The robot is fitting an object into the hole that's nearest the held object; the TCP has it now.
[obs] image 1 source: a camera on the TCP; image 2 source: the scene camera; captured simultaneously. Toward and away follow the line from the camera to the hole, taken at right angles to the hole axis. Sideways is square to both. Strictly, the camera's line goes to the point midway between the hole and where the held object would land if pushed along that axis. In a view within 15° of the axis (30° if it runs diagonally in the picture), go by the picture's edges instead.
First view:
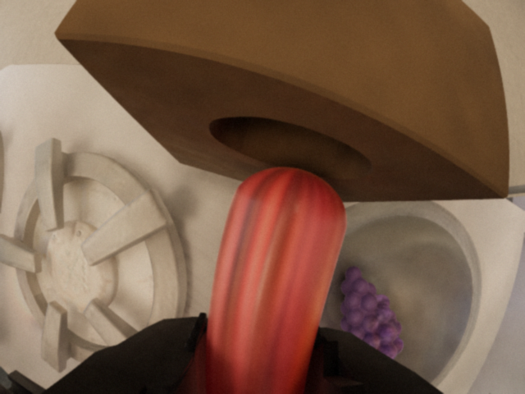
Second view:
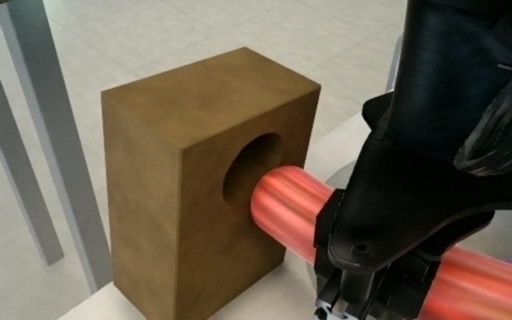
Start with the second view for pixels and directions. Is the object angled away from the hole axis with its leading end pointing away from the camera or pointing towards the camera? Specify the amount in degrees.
Towards, 9°
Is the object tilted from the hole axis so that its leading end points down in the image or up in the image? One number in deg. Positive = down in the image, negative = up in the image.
10
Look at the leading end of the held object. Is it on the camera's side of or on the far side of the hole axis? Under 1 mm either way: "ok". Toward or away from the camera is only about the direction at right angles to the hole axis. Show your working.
The second view: leading end at [256, 190], hole at [253, 170]
The first view: leading end at [286, 168], hole at [288, 153]
Let g be the gap along the axis, d the offset away from the second view's camera, and s the offset downward in the second view
s ≈ 5.4 mm
In the second view it looks 4.9 mm out along the axis: 0.87 g + 0.5 d - 0.01 s = 4.9
In the first view it looks 0.3 mm across the axis (right is positive): 0.56 d - 0.83 s = 0.3
Solving: g = 0.8 mm, d = 8.5 mm
So: Far side
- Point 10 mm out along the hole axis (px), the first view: [274, 205]
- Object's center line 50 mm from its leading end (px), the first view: [273, 367]
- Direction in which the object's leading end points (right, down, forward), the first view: [0.05, -1.00, 0.05]
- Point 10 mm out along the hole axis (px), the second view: [274, 184]
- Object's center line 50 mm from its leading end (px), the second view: [384, 248]
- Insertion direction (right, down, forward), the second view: [-0.72, -0.47, 0.51]
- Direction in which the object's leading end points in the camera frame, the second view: [-0.86, -0.37, 0.36]
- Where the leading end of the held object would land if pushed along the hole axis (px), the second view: [255, 189]
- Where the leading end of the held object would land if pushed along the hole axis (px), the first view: [286, 164]
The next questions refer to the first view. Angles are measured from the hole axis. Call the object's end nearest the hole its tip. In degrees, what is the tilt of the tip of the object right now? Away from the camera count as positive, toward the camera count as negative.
-2°
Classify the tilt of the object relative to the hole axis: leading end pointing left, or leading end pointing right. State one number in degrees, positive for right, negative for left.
-13
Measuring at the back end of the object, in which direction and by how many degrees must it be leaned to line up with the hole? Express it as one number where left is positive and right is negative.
+13°
